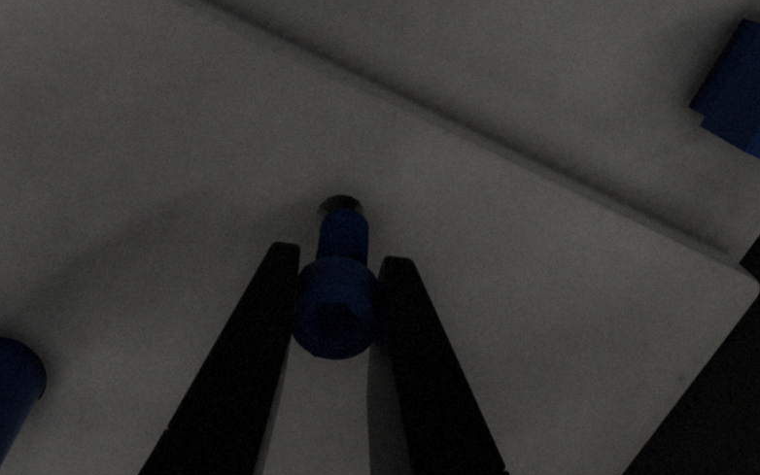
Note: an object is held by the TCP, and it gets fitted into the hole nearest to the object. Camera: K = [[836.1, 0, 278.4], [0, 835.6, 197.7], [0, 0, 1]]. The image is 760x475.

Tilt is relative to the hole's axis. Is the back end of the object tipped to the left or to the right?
left
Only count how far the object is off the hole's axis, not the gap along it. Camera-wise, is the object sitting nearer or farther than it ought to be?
nearer
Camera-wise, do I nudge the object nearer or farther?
farther
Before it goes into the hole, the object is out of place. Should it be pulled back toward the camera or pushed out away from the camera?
Pushed out
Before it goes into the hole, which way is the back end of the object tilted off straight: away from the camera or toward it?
The back end is tilted 5° away from the camera.
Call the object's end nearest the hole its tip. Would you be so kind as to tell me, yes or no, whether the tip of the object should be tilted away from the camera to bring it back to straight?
Yes
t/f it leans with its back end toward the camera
false
